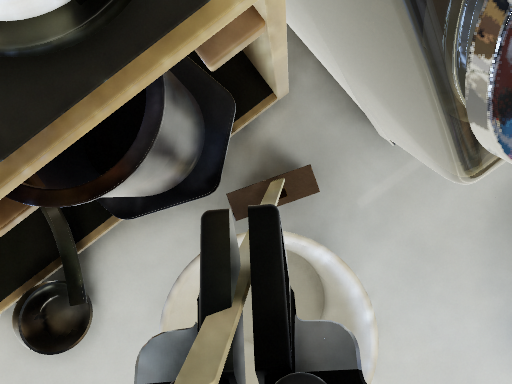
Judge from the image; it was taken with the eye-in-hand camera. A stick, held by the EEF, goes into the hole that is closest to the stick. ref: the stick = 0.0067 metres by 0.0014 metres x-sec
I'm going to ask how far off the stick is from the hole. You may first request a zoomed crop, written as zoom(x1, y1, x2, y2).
zoom(220, 140, 320, 240)
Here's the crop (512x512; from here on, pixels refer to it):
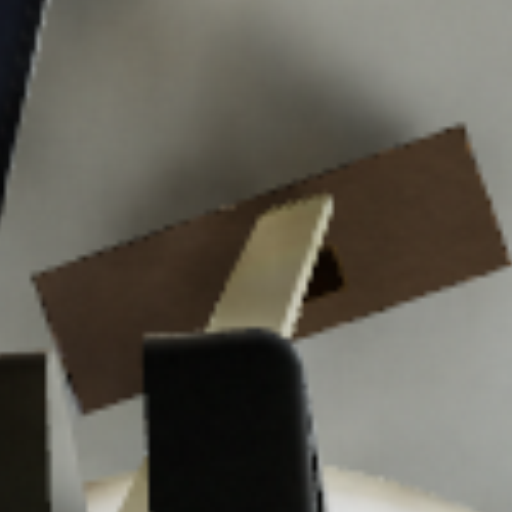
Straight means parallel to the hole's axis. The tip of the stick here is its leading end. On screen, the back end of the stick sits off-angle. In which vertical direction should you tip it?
Up
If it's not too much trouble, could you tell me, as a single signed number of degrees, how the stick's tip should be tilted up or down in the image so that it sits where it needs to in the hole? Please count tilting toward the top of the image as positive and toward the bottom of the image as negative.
-10°
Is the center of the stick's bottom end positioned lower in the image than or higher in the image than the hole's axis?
higher
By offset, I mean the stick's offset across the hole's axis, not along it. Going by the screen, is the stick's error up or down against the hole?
The error is up on the screen.
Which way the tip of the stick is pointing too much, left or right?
It points too much to the right.
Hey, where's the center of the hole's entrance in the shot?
(291, 282)
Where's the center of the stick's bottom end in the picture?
(298, 208)
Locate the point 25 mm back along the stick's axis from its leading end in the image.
(281, 248)
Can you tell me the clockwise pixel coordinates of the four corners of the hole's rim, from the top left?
(236, 278), (331, 244), (346, 287), (251, 320)
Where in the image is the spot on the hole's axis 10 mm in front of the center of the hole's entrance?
(289, 282)
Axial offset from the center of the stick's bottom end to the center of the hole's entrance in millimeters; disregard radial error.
Hard to tell from nearly end-on: roughly 0 to 26 mm. A look from the side would settle it.
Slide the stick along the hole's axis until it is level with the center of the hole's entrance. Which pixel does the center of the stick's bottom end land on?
(298, 208)
